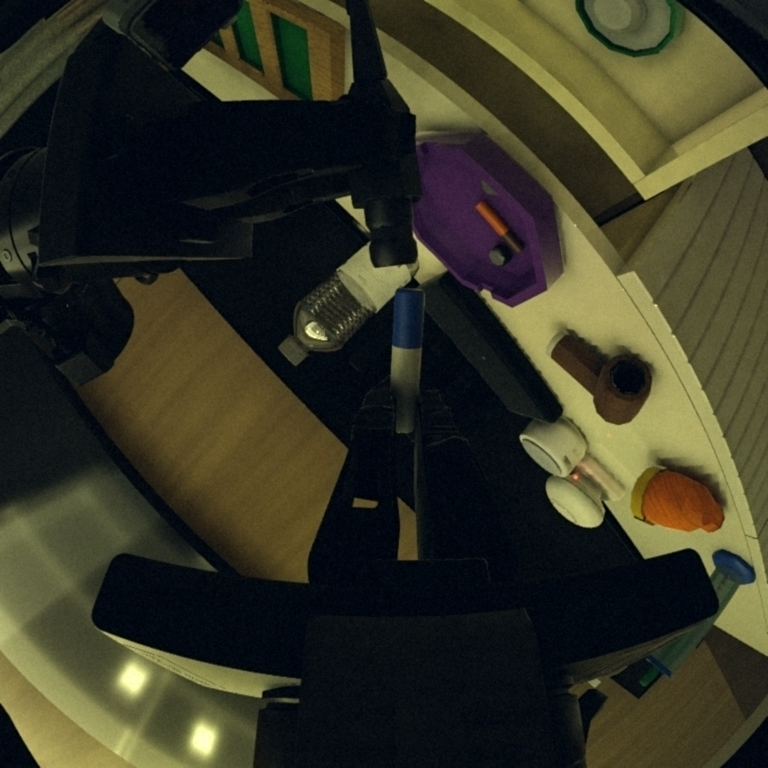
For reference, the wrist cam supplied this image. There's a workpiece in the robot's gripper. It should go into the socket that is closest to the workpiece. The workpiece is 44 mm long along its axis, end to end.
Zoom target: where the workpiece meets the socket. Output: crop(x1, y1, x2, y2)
crop(300, 180, 500, 380)
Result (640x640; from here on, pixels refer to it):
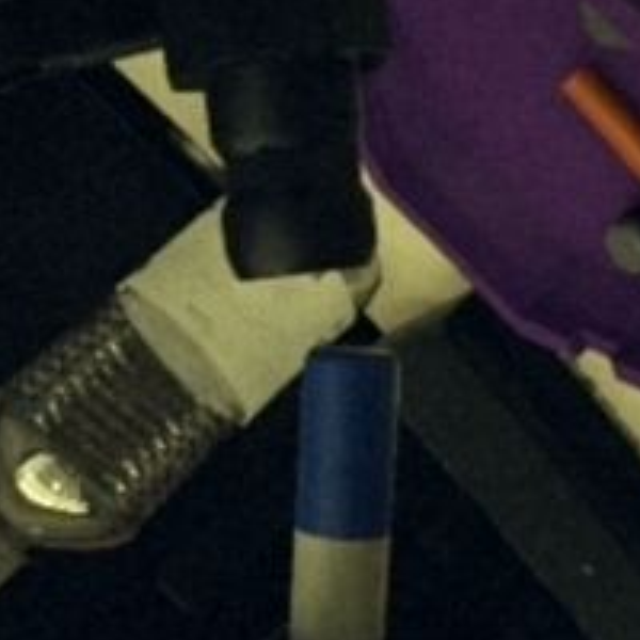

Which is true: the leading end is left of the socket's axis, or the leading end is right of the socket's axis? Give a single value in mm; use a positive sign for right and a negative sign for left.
3.4

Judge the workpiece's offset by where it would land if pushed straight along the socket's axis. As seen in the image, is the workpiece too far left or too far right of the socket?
Too far right

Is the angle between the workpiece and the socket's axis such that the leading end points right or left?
right

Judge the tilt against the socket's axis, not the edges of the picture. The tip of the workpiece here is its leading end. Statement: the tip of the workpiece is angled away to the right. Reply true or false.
true
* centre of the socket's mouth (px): (304, 272)
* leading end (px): (352, 349)
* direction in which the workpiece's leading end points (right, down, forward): [0.04, -0.95, -0.32]
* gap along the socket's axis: 7.5 mm
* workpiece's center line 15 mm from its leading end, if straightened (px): (372, 508)
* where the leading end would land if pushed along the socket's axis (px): (342, 268)
